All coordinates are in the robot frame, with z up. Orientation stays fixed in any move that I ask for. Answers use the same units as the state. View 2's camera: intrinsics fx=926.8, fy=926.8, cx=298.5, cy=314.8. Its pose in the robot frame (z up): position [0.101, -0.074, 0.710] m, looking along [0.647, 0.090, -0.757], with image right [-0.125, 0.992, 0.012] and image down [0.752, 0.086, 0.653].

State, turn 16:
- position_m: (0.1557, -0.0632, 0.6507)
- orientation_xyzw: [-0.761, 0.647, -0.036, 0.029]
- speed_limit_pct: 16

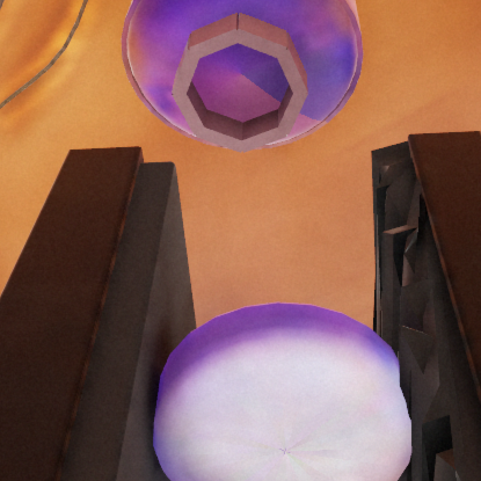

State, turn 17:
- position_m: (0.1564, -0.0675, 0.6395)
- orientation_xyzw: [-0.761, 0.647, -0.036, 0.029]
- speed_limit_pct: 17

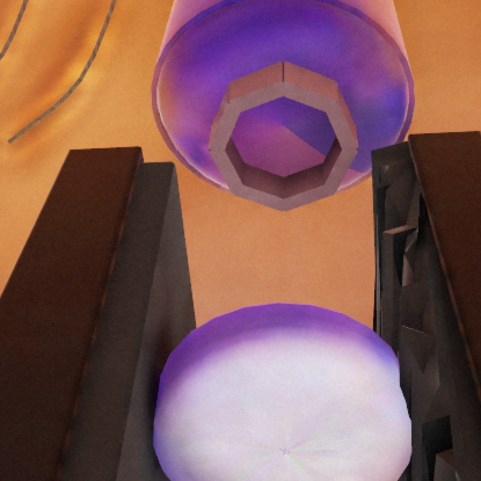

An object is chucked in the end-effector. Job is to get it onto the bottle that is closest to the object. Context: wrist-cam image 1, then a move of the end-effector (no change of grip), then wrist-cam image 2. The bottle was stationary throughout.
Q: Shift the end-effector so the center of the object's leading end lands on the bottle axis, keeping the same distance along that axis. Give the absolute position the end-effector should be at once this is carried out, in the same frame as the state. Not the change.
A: (0.1518, -0.0680, 0.6395)
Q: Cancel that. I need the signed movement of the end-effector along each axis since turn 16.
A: (0.0007, -0.0043, -0.0112)
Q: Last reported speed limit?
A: 17%
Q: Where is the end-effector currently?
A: (0.1564, -0.0675, 0.6395)
